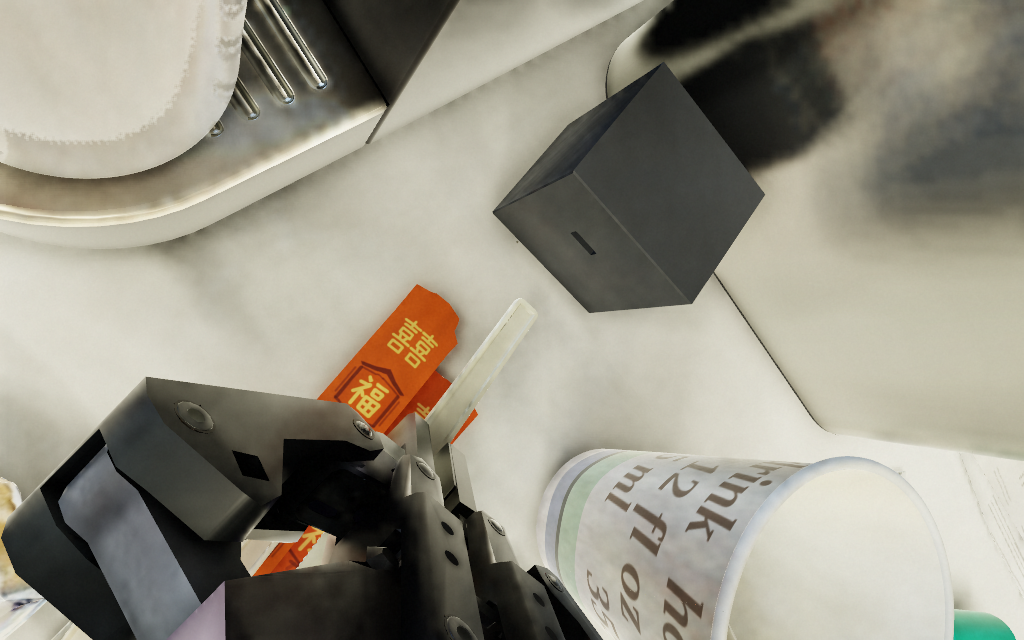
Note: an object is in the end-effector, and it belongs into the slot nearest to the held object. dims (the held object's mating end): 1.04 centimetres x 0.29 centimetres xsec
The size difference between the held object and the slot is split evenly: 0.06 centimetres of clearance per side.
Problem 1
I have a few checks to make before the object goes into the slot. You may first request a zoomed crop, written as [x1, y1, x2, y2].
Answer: [390, 140, 650, 400]
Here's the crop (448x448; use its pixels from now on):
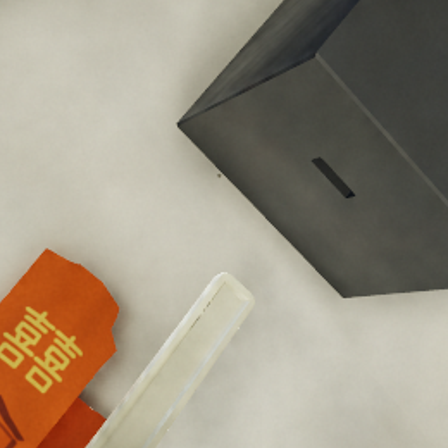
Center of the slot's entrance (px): (333, 178)
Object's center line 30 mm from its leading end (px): (151, 405)
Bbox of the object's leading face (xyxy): [218, 269, 258, 301]
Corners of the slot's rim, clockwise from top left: (310, 160), (320, 156), (356, 195), (345, 198)
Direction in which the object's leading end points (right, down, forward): [0.56, -0.77, 0.32]

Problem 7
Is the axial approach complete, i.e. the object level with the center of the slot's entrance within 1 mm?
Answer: No
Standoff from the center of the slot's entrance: 32 mm
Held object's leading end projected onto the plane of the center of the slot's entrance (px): (327, 172)
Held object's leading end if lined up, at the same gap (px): (245, 291)

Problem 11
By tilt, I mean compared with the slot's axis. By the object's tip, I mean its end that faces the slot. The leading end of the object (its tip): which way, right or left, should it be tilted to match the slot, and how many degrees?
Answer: Right, 2°

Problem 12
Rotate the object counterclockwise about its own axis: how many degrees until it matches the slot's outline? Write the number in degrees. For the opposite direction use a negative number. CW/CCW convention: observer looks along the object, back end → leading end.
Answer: -2
